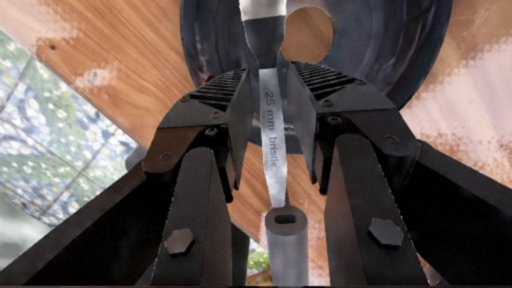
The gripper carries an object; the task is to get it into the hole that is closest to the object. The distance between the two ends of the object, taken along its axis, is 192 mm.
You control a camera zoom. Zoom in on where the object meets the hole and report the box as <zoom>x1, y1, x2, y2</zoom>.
<zoom>200, 120, 320, 240</zoom>
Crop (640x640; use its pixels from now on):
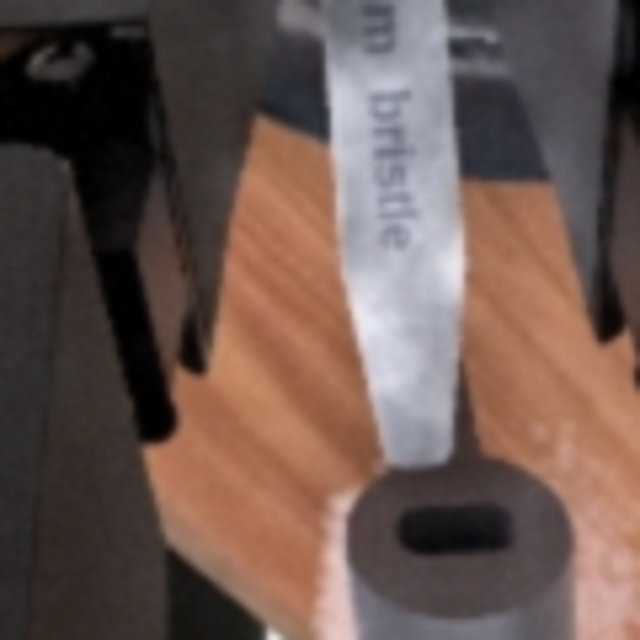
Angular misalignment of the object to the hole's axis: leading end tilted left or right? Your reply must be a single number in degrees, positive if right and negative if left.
-1
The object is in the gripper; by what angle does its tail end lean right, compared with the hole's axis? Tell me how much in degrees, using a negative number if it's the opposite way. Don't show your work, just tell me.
1
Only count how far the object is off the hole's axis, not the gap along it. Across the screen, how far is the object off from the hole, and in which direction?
4.3 mm to the left
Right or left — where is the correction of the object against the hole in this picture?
Right
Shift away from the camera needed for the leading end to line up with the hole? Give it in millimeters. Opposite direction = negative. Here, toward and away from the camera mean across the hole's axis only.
-7.1
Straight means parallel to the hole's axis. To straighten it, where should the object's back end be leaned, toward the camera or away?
It should be leaned away from the camera.
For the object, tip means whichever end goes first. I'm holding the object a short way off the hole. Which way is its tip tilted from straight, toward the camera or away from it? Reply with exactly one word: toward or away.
away
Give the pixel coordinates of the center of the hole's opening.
[456, 528]
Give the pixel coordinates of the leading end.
[417, 450]
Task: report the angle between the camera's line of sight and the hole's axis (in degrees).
46 degrees
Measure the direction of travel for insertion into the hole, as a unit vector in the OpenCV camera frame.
[0.12, 0.91, 0.40]
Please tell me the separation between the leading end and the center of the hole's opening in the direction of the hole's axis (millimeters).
7.3 mm
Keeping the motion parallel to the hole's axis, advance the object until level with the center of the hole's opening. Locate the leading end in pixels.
[421, 492]
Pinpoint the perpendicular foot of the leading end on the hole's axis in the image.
[452, 485]
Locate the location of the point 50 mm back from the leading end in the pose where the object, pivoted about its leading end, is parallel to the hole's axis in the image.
[385, 114]
